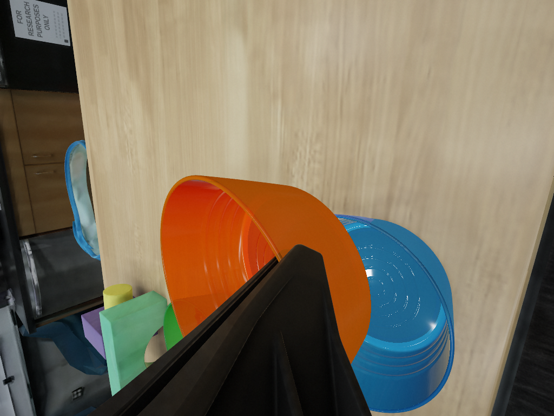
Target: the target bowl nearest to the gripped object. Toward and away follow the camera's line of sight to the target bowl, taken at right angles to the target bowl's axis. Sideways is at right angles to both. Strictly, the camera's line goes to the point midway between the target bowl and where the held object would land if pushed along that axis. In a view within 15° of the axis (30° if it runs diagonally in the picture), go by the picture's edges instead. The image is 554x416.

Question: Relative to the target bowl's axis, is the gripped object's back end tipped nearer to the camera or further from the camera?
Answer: further

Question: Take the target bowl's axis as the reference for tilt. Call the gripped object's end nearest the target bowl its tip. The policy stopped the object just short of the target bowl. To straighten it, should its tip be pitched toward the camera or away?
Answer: Its tip should be pitched away from the camera.

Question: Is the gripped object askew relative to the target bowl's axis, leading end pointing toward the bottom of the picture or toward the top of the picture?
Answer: down

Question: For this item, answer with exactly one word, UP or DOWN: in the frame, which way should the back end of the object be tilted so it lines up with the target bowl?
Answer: DOWN

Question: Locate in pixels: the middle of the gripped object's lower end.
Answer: (295, 272)

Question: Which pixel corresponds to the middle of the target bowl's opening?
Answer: (341, 313)

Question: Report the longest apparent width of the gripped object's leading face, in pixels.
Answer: 185

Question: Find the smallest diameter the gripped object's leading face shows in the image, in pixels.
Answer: 113

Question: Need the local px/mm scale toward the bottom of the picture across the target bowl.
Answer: 1.8

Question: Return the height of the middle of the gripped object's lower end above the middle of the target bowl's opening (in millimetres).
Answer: 26

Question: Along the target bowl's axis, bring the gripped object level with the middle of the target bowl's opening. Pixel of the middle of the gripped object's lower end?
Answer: (322, 257)
